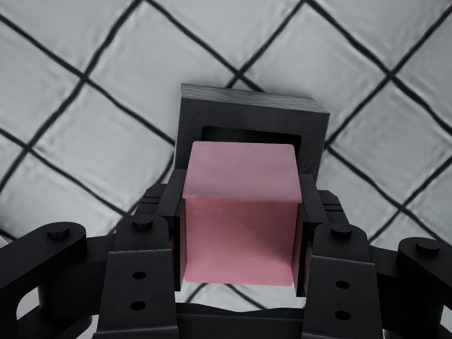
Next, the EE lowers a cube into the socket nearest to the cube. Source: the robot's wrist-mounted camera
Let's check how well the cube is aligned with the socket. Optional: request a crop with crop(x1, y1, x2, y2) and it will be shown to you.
crop(110, 60, 340, 290)
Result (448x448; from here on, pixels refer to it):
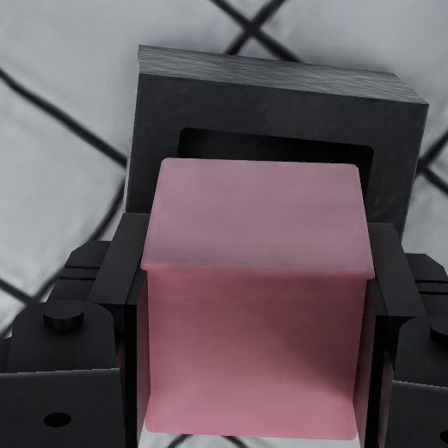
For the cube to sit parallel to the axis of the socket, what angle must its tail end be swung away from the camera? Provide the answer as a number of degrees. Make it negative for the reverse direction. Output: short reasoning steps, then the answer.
Leading end at (256, 239)
30 mm back along its center line: (253, 347)
If it were straight, that would be at (280, 315)
The difference has a component of 25.1 px farther from the camera
At about 6.03 px/mm, that's 25.1 / 6.03 = 4.2 mm
Its tail end leans asin(4.2 / 30) = 8° that way, so its leading end points closer to the camera
So: -8
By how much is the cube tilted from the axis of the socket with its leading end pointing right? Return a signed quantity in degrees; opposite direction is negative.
+10
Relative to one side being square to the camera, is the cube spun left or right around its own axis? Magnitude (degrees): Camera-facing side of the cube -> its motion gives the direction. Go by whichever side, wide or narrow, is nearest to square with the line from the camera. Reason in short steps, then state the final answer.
Across its leading end, its midline runs from (162, 235) to (350, 242)
Square to the camera, that would run from (162, 236) to (350, 241)
So it's rolled about 1° right
So: right, 1°
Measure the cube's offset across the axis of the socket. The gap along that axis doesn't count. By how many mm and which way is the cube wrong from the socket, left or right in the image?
2.2 mm left
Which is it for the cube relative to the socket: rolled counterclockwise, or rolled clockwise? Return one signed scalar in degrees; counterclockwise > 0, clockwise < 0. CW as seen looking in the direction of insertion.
+7
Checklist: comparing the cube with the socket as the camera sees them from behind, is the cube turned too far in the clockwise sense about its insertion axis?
No
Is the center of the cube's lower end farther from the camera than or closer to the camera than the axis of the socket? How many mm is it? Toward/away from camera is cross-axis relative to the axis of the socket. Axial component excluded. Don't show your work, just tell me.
closer, 3.0 mm
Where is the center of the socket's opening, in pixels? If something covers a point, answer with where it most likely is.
(265, 226)
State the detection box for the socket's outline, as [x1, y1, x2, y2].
[160, 126, 375, 317]
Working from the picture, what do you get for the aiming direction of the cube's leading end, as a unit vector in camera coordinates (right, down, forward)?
[0.04, -0.51, 0.86]
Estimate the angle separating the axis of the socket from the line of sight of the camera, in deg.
22°
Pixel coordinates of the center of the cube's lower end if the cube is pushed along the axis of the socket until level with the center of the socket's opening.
(249, 216)
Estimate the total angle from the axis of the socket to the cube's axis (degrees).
13°
